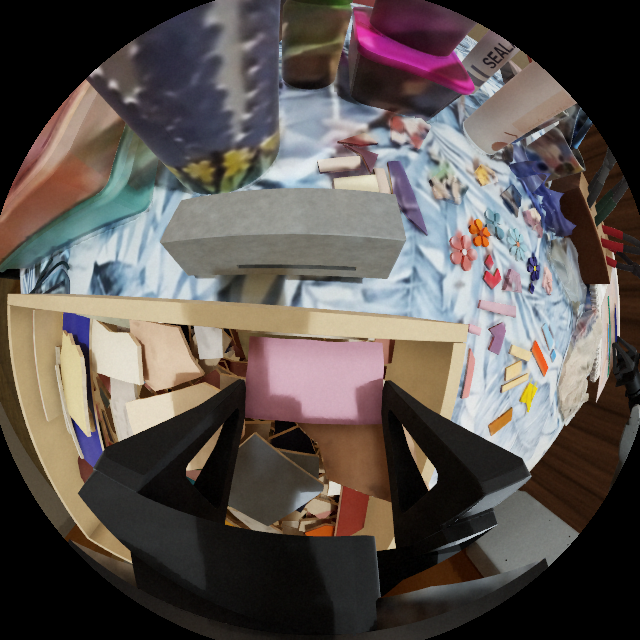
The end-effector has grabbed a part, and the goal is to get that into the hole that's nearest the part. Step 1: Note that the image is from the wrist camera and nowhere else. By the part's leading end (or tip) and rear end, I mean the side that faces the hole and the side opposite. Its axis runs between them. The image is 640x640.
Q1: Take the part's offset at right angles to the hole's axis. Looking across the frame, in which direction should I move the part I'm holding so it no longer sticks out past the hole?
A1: To the left.
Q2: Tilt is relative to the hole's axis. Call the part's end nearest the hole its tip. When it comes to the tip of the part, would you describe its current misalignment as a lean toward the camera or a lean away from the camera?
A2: Toward
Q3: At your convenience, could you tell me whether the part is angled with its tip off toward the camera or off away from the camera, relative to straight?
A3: Toward
